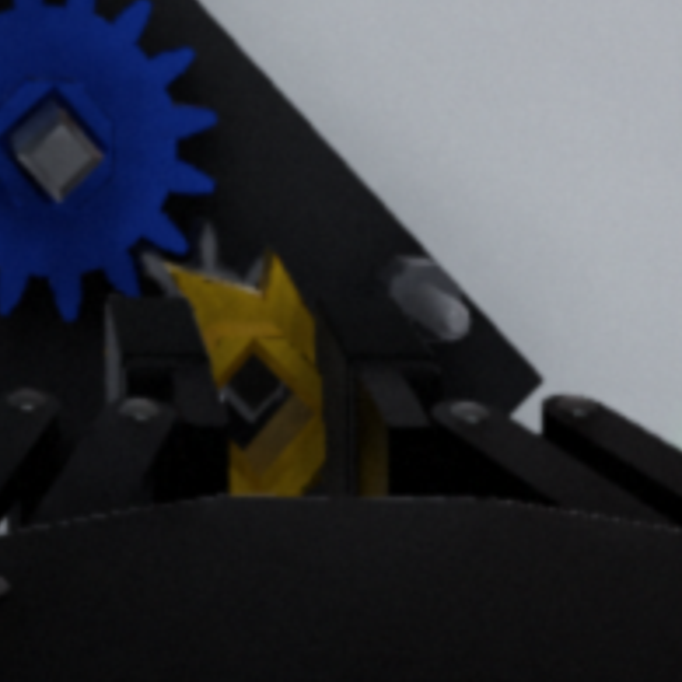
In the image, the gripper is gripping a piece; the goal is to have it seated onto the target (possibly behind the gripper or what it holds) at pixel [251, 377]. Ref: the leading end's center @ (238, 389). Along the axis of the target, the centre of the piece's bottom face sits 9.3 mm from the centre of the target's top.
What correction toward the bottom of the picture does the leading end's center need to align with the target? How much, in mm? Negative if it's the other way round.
0.4

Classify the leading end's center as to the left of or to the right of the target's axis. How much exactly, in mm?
Left, 3.0 mm

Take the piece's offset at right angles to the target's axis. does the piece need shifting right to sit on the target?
yes

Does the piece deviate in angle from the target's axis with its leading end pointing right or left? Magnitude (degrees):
0°
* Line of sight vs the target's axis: 14°
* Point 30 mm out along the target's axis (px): (299, 437)
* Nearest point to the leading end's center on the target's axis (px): (265, 393)
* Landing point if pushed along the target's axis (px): (226, 373)
